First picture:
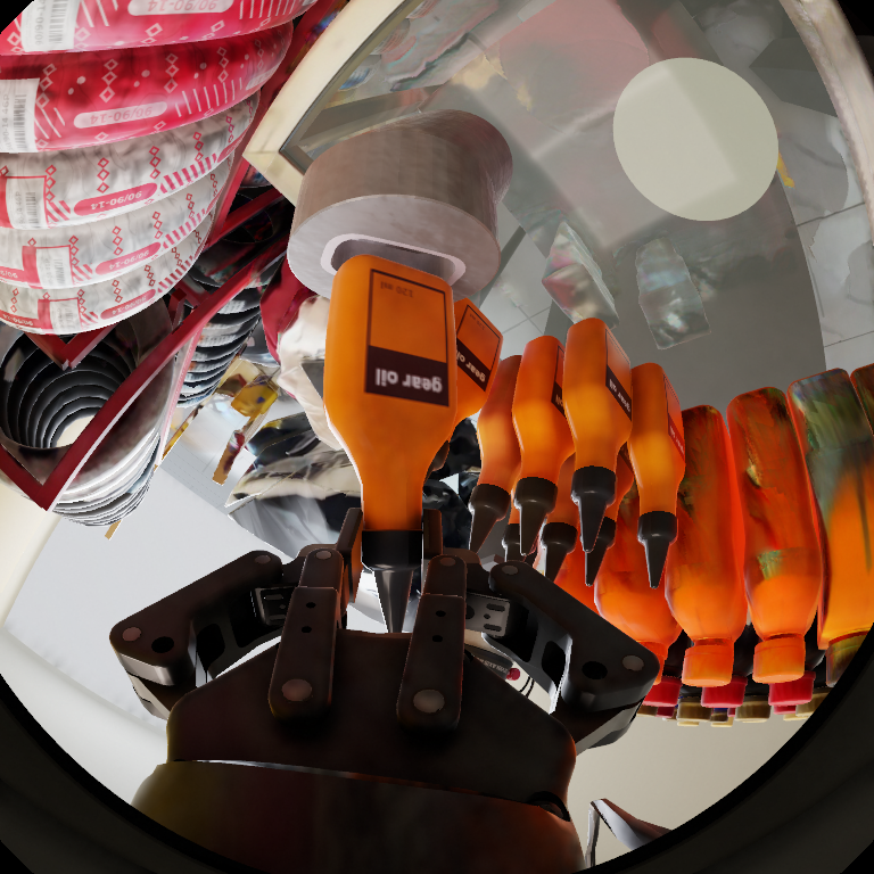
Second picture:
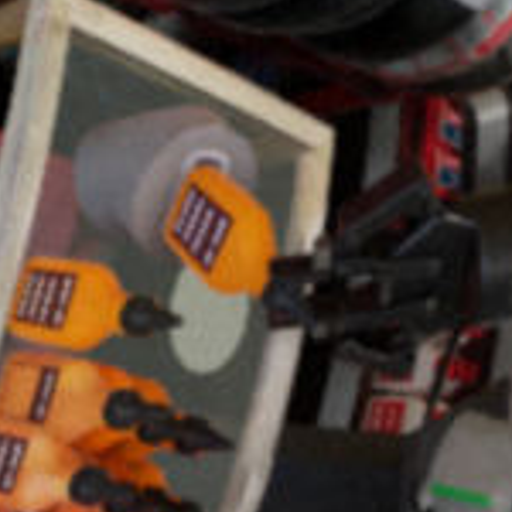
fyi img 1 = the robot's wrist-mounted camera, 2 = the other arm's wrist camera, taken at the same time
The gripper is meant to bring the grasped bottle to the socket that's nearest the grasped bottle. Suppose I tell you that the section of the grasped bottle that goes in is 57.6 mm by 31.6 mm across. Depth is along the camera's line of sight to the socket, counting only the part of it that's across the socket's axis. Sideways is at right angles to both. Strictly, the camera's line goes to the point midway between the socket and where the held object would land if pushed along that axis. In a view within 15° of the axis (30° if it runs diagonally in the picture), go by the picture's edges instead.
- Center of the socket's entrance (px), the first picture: [393, 265]
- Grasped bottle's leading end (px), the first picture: [393, 279]
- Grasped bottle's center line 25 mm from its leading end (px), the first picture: [392, 324]
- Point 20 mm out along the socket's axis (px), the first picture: [391, 302]
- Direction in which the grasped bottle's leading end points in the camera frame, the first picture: [-0.02, -0.97, 0.23]
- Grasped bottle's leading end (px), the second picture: [190, 203]
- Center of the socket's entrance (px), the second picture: [196, 197]
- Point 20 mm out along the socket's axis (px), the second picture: [208, 211]
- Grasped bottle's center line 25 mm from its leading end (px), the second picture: [208, 220]
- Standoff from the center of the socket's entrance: 4.2 mm
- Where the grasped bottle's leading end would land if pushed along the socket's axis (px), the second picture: [188, 201]
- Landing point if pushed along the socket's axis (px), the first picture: [394, 272]
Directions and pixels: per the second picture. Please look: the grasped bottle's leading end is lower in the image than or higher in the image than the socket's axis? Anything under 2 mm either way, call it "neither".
Lower
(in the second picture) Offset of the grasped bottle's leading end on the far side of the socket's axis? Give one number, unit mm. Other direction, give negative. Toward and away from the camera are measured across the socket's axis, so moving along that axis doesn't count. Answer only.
-3.4
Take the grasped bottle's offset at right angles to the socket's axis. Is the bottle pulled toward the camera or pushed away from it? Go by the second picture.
pulled
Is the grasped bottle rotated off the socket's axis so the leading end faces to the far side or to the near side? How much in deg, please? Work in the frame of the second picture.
3° to the near side
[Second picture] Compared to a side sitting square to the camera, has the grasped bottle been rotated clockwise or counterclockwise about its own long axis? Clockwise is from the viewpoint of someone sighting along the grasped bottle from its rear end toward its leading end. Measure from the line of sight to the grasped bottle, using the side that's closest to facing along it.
Counterclockwise
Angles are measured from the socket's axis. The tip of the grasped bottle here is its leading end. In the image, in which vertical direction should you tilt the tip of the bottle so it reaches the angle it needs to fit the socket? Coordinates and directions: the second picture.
Up
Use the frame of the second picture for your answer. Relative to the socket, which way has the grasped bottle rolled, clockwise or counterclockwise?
Clockwise
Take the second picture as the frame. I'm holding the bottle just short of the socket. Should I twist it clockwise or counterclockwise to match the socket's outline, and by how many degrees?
Counterclockwise, 7 degrees.
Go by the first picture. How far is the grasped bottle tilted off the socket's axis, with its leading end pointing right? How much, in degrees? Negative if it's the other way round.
-1
